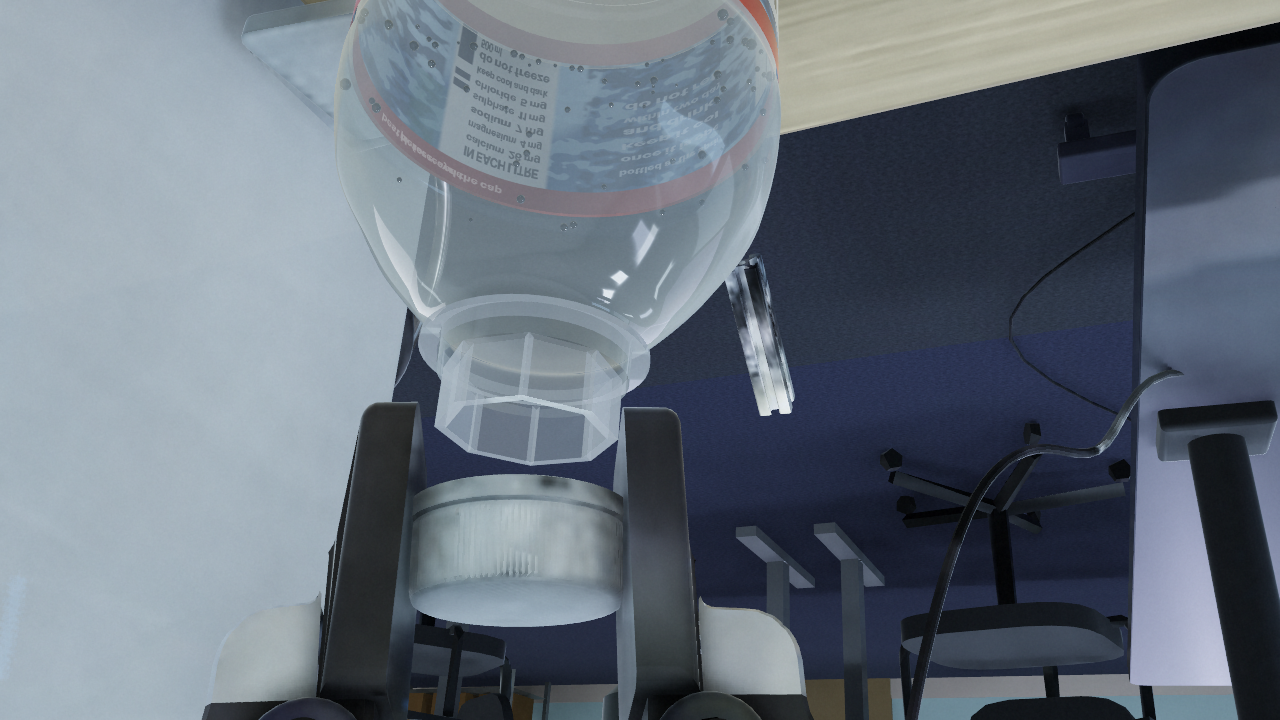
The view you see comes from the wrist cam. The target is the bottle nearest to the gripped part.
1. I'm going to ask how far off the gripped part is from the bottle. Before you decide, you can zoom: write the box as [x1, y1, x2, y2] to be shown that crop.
[330, 340, 630, 640]
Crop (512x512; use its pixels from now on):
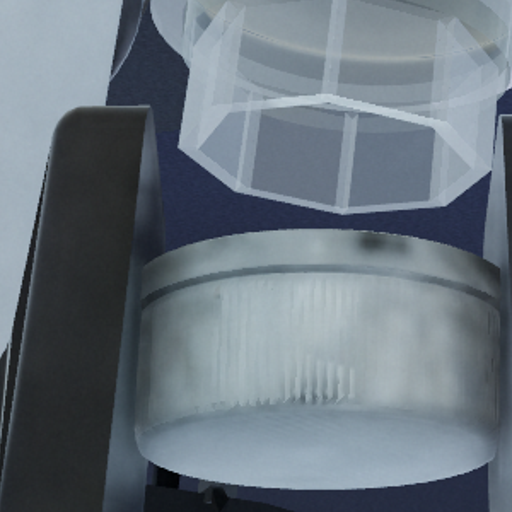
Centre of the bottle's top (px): x=335, y=158
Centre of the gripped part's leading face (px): x=325, y=291
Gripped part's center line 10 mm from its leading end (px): x=321, y=423
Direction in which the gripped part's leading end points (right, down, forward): [-0.02, -0.90, 0.44]
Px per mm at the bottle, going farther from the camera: 5.0
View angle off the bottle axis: 68 deg
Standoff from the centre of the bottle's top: 8.6 mm
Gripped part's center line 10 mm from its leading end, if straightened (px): x=310, y=422
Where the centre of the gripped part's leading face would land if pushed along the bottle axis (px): x=337, y=185
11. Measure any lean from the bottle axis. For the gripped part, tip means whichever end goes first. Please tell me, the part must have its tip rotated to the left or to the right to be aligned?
To the right.
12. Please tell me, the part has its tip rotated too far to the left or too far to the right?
Too far to the left.
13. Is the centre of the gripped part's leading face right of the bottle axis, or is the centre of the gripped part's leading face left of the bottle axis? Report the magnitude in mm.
Right, 0.4 mm
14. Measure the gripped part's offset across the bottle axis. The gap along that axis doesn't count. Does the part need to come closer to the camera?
Yes.
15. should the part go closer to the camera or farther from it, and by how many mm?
closer to the camera, 5.4 mm
